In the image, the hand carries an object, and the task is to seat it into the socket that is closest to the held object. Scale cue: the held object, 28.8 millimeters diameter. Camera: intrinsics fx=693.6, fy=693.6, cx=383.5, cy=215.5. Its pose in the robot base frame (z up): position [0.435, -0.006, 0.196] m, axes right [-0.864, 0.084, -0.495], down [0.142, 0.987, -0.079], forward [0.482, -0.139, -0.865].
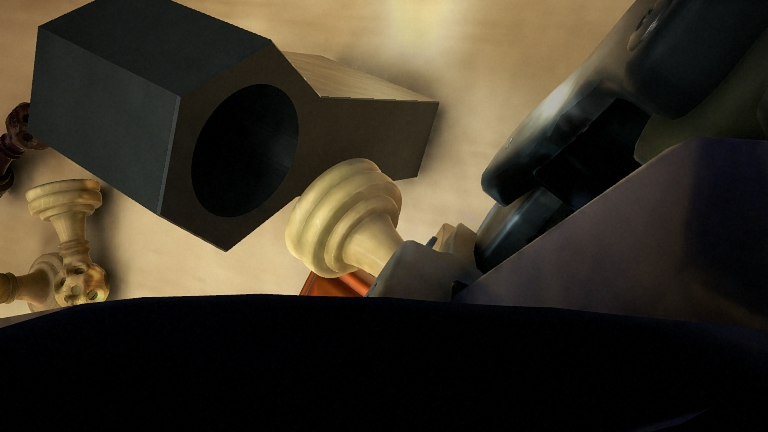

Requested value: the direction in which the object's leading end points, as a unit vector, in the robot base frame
[0.73, -0.68, -0.05]

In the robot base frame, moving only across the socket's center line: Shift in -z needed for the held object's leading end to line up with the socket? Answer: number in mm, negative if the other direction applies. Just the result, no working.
-18

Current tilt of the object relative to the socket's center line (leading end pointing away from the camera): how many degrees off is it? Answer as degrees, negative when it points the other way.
1

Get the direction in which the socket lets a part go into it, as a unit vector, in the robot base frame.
[0.85, -0.53, 0.00]

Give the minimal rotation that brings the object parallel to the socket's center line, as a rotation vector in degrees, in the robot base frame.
[-1, -2, 11]

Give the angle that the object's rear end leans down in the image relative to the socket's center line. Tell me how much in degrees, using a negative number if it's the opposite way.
12

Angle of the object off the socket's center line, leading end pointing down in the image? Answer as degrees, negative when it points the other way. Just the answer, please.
-12

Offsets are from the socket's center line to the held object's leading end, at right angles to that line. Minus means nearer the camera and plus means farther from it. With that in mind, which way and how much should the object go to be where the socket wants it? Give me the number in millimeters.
-19 mm

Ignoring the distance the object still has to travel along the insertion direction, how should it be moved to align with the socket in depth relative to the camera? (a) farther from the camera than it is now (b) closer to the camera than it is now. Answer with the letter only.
b

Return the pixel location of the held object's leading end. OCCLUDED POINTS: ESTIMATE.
(333, 209)

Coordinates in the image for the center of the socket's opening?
(248, 152)

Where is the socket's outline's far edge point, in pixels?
(287, 173)

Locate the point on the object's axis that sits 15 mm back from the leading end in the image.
(375, 246)

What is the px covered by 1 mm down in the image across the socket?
4.5

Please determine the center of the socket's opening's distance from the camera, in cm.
15.8 cm

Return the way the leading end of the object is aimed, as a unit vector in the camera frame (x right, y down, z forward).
[-0.66, -0.57, 0.49]

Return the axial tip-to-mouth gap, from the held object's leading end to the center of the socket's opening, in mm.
15 mm

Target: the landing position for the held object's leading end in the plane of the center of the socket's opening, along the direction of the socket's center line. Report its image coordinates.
(289, 185)

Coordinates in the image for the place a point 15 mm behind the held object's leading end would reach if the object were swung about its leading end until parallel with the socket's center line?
(383, 235)

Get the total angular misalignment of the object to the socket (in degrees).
12°

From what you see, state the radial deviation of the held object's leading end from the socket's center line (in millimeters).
19 mm
